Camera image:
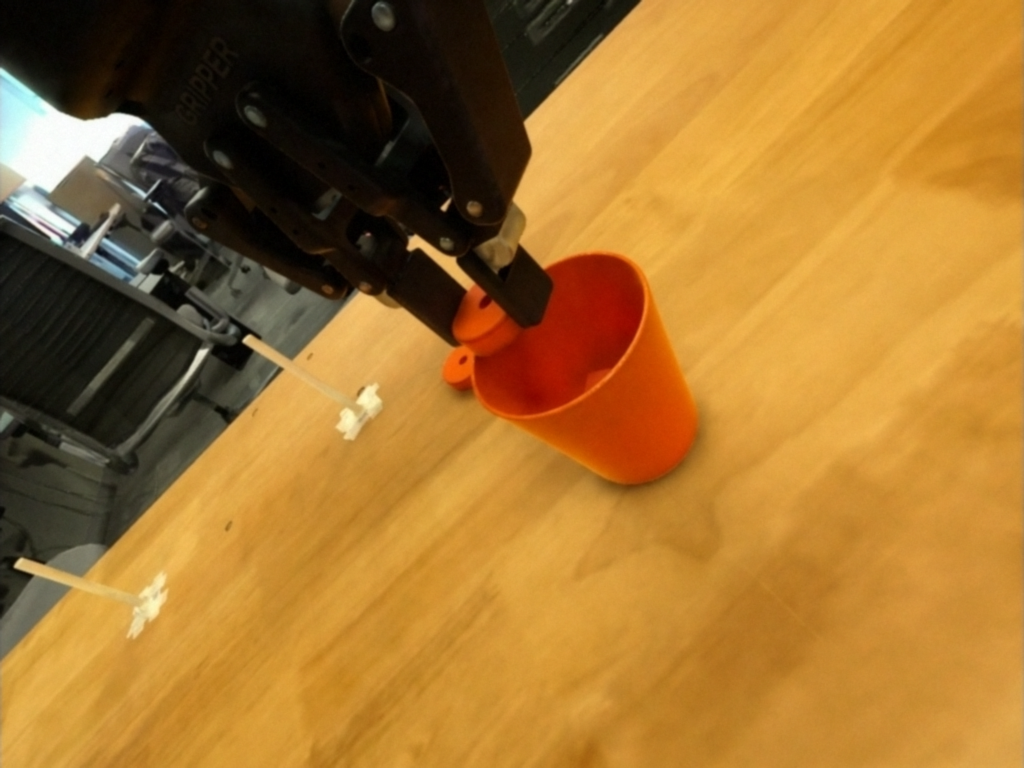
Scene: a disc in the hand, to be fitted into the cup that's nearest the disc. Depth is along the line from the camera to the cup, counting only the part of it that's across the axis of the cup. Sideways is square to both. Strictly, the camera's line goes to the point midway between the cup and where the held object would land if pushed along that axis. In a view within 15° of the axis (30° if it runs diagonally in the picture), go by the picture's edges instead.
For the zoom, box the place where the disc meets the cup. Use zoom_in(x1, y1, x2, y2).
zoom_in(310, 160, 690, 540)
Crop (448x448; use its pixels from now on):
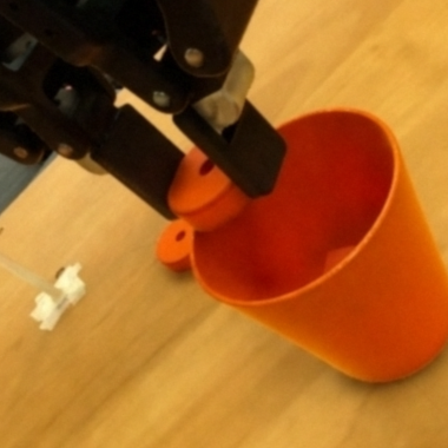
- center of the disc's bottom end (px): (228, 185)
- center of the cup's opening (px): (284, 199)
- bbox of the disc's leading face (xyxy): [187, 139, 272, 232]
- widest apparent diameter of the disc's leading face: 112 px
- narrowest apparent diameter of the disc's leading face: 56 px
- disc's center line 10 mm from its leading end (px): (207, 166)
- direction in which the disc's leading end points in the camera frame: [0.64, 0.51, 0.58]
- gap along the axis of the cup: 0.0118 m
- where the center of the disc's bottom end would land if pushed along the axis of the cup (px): (248, 206)

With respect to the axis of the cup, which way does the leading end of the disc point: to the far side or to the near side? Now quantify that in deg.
near side, 3.6°

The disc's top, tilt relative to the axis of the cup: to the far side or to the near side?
far side

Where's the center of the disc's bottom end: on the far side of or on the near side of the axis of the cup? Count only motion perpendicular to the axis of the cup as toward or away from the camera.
far side

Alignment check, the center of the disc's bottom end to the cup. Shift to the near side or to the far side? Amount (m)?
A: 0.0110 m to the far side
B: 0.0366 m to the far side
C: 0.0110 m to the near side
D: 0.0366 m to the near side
C

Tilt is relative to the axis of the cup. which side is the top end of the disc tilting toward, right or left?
left
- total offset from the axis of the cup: 0.0150 m
